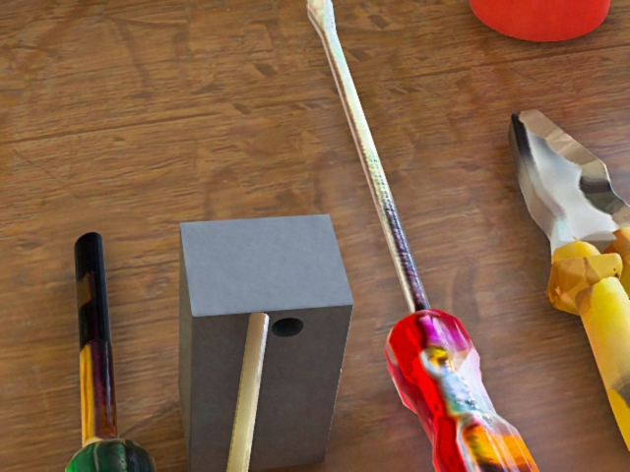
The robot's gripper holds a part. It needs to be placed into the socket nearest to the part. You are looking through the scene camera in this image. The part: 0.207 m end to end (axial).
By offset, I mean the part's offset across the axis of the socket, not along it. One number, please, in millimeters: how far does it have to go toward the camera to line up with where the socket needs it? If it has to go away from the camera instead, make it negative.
-10.2 mm
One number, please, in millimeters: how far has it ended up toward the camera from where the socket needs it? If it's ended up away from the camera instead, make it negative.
+10.2 mm
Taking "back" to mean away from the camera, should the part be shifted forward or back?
back
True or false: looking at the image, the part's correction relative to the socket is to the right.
True
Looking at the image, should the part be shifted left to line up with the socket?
No
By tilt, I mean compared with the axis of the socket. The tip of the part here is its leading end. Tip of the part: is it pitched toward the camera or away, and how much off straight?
Toward, 10.9°
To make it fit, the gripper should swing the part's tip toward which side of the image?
Left
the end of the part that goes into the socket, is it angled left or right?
right
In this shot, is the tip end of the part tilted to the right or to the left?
It's tilted to the right.
